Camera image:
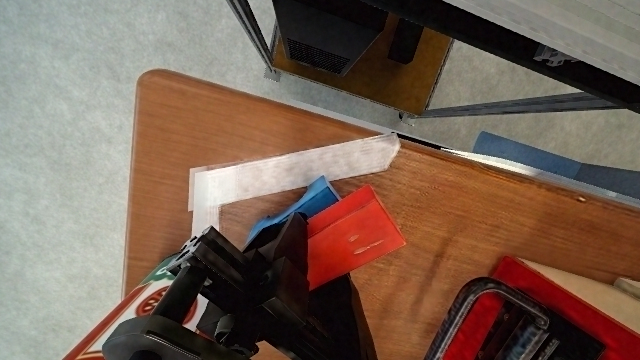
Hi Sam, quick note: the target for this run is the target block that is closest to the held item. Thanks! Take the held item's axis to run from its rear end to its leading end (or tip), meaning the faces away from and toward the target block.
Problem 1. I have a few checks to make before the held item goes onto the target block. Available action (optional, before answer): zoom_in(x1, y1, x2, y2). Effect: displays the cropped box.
zoom_in(220, 100, 480, 360)
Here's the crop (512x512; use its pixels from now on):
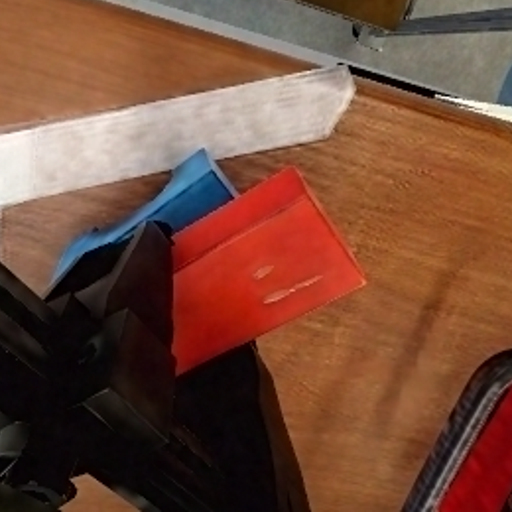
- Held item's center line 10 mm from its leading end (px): x=173, y=315
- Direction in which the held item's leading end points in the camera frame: [0.00, -0.42, 0.91]
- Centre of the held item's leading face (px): x=175, y=287
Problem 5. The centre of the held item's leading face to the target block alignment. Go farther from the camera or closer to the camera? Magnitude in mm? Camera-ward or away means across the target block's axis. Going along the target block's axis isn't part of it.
Closer, 0.6 mm
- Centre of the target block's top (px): x=158, y=267
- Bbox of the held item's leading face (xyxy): [19, 162, 348, 380]
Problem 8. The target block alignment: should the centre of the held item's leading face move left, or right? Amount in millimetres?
Left, 4.5 mm
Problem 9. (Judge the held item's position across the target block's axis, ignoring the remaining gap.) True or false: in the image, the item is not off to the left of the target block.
True
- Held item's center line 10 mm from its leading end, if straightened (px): x=176, y=309
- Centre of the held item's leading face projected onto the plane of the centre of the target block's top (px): x=174, y=268
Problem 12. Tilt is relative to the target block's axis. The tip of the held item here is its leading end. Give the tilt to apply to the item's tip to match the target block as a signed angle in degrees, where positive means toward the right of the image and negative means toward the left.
-4.6°
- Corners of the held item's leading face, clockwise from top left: x=19, y=325, x=292, y=162, x=348, y=244, x=87, y=380
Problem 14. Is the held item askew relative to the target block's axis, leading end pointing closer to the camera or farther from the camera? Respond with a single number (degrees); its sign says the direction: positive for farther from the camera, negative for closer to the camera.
-10.4
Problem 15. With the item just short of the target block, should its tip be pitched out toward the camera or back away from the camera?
Back away from the camera
